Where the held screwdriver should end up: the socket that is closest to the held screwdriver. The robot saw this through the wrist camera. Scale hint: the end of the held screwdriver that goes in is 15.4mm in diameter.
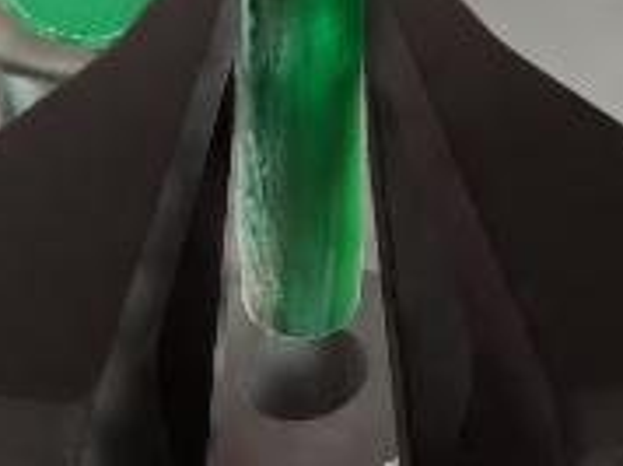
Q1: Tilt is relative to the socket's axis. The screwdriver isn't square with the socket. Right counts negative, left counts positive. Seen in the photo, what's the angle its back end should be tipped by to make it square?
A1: 12.6°
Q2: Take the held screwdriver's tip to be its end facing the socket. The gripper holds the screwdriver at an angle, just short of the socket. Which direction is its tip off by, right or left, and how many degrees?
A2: Left, 12.6 degrees
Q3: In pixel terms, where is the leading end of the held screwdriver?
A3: [301, 316]
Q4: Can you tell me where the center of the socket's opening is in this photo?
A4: [303, 371]
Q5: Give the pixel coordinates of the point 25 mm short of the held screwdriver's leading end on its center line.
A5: [302, 183]
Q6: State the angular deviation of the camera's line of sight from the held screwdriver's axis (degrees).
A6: 41.5 degrees
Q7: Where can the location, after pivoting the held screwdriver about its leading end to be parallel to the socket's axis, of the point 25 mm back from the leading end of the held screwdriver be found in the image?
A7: [255, 187]
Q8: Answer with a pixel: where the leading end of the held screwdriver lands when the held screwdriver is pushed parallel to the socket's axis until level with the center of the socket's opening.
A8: [320, 368]
